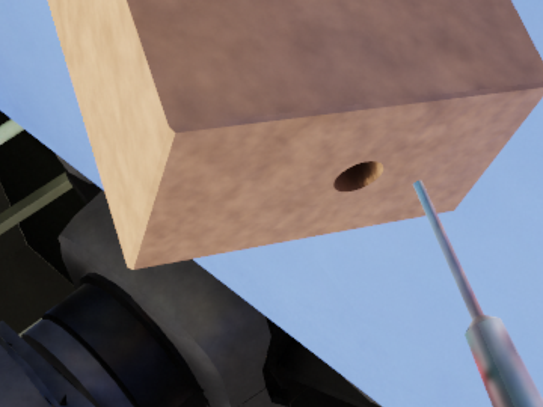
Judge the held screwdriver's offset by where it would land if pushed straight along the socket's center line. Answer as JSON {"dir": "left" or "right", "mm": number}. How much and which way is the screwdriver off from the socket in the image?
{"dir": "right", "mm": 6.3}

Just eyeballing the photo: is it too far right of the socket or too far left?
It's too far right.

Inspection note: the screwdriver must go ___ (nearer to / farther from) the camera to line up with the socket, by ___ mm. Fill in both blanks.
Farther from, 4.1 mm

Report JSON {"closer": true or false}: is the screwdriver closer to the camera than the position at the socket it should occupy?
{"closer": true}

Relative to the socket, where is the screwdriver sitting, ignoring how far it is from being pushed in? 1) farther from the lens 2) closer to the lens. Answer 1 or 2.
2
